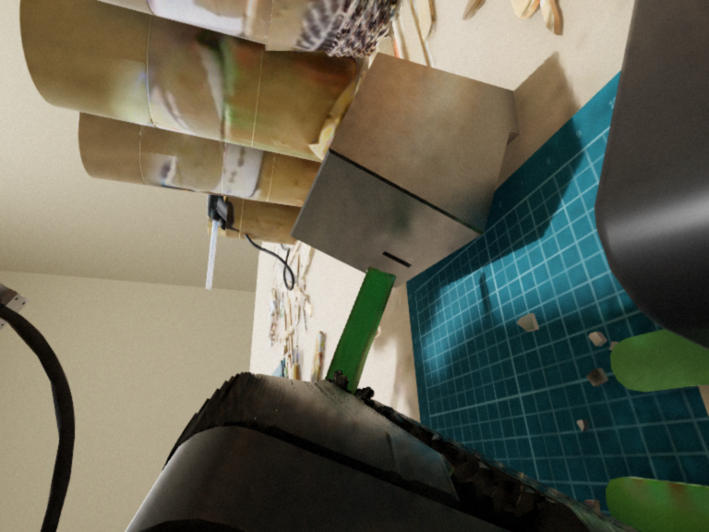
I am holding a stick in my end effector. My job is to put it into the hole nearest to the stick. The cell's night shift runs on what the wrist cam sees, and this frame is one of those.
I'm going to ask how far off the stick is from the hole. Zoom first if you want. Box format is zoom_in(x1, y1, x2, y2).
zoom_in(310, 210, 480, 380)
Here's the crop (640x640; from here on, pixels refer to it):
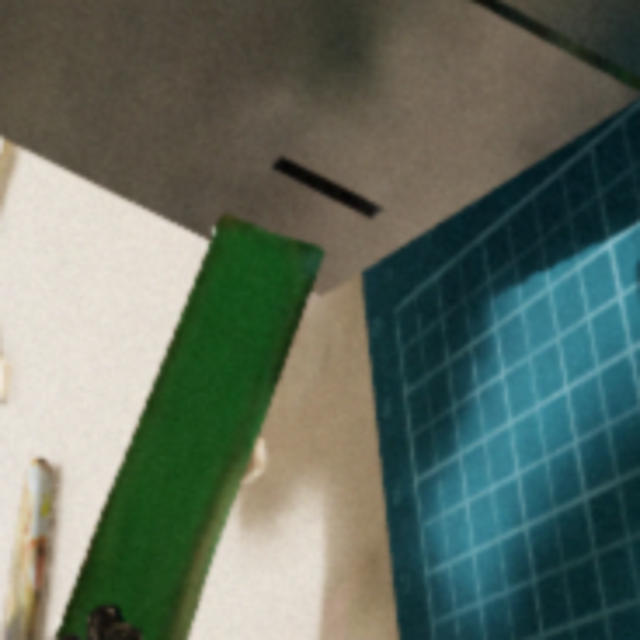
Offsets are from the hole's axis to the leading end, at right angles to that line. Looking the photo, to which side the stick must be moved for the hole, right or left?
Right
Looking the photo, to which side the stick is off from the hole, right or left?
Left
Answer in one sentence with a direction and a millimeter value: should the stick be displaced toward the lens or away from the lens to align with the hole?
It should be displaced 2 mm away from the lens.
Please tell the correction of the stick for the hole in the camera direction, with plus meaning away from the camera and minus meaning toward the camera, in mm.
+2 mm
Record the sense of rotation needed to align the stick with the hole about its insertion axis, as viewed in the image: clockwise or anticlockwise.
clockwise
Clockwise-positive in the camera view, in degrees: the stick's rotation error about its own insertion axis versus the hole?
-11°
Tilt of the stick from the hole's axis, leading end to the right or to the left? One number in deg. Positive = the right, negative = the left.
0
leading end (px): (273, 231)
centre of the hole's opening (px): (327, 187)
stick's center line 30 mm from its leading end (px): (149, 565)
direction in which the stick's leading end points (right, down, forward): [0.35, -0.85, 0.40]
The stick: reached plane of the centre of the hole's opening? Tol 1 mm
no
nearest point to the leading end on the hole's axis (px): (303, 254)
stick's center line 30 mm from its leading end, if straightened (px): (150, 564)
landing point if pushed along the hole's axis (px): (297, 164)
